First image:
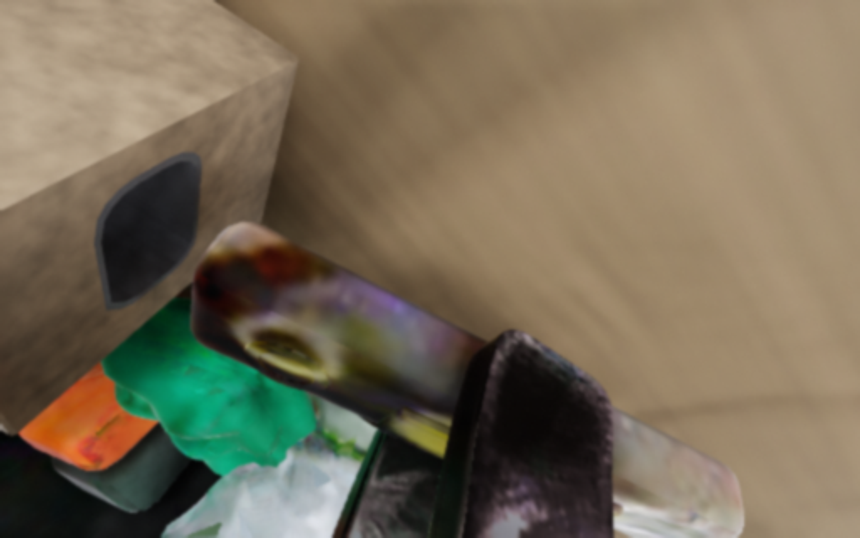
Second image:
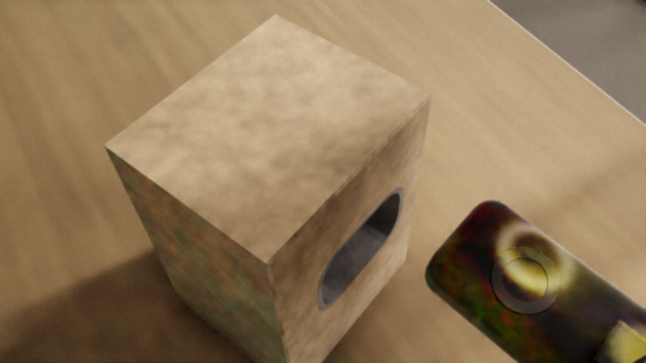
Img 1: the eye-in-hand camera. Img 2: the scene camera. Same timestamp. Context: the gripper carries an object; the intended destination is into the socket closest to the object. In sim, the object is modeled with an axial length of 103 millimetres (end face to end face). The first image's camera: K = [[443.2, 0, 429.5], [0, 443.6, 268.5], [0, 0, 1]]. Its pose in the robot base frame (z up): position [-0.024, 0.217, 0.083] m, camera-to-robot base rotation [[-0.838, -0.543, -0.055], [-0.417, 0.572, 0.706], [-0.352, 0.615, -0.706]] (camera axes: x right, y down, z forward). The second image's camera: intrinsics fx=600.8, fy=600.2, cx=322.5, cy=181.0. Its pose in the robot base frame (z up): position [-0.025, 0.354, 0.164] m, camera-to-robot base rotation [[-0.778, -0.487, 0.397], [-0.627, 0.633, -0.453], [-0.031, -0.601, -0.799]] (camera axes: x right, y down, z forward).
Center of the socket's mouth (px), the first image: (154, 235)
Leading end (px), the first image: (205, 275)
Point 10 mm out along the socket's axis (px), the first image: (201, 264)
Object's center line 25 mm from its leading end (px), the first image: (348, 344)
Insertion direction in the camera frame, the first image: [-0.84, -0.54, -0.06]
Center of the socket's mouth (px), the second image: (362, 248)
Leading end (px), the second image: (451, 234)
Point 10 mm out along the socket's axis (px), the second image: (396, 270)
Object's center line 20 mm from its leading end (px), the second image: (525, 292)
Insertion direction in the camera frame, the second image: [-0.78, -0.49, 0.40]
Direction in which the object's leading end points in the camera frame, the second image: [-0.74, -0.61, 0.28]
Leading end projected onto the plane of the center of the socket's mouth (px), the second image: (392, 198)
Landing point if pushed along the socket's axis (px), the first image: (112, 217)

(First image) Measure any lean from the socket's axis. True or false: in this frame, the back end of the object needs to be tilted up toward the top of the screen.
False

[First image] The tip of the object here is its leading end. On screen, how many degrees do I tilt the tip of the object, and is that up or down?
7°, up

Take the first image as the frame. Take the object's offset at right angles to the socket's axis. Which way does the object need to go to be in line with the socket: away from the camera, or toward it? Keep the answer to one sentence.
It needs to go away from the camera.

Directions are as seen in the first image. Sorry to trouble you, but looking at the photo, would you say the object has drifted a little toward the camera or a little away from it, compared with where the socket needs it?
toward

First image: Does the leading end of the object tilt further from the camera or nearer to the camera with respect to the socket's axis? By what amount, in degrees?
7 degrees nearer

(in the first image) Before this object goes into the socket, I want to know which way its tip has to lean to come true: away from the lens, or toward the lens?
Away from the lens
